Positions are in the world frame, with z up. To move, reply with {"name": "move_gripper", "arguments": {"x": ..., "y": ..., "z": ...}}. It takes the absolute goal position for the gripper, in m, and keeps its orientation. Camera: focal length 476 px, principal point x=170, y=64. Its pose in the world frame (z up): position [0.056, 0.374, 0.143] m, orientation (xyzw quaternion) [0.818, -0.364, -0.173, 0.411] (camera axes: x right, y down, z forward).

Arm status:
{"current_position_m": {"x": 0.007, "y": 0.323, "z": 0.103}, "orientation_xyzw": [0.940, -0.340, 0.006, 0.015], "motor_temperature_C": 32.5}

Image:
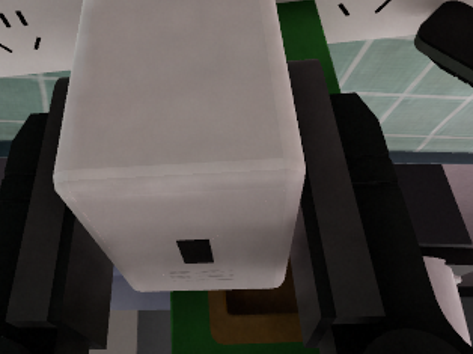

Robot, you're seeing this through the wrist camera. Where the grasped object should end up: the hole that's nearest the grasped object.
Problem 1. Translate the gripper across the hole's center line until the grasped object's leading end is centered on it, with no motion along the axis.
{"name": "move_gripper", "arguments": {"x": 0.019, "y": 0.313, "z": 0.102}}

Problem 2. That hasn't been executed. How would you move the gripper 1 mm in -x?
{"name": "move_gripper", "arguments": {"x": 0.006, "y": 0.323, "z": 0.103}}
